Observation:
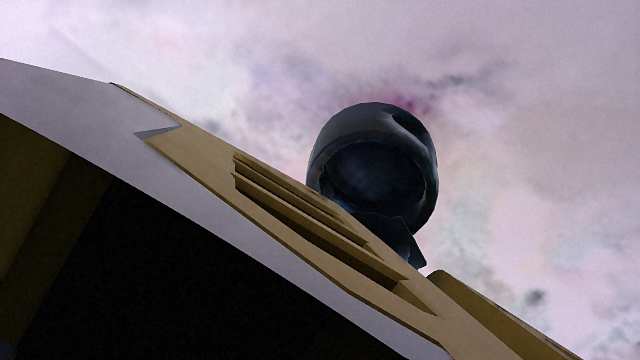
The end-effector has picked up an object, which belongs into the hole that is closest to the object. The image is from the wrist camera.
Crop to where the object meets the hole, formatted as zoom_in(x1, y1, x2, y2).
zoom_in(200, 60, 500, 360)
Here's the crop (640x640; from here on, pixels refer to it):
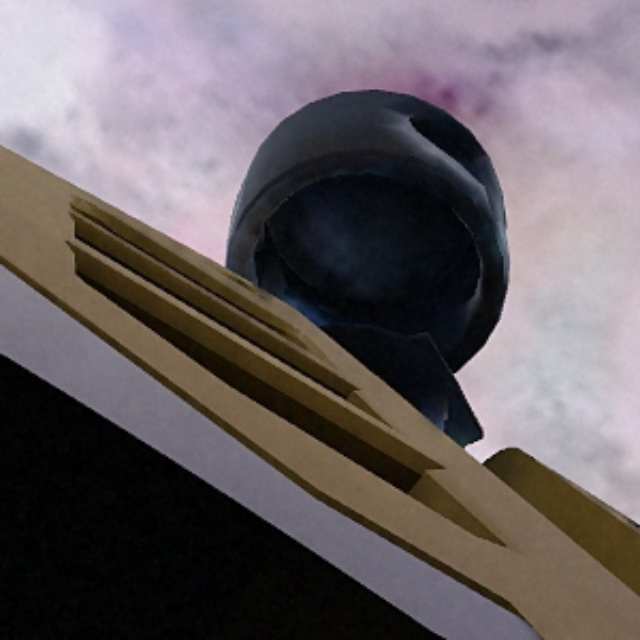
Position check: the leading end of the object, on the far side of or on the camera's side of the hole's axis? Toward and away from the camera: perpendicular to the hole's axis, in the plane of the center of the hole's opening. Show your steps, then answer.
Leading end at (354, 412), hole at (364, 284)
Gap along the axis ≈ 1.5 mm
Pushed straight in, it lands at (355, 398)
Its miss has a component of 114.9 px away from the camera
Scale that way ≈ 14.85 px/mm
Offset = 114.9 / 14.85 = 7.7 mm
Final answer: far side
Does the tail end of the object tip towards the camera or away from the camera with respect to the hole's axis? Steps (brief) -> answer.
If it were straight, the object would be seen about 33° from end-on
It's seen about 39° from end-on
Its tail end leans 39 - 33 = 6° away from the camera, so its leading end points towards the camera
Final answer: away
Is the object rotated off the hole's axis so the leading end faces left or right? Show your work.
Leading end at (354, 412)
10 mm back along its center line: (333, 531)
If it were straight, that would be at (345, 517)
The difference has a component of 10.5 px left
At about 19.02 px/mm, that's 10.5 / 19.02 = 0.6 mm
Its tail end leans asin(0.6 / 10) = 3° that way, so its leading end points right
Final answer: right
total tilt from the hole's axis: 7°
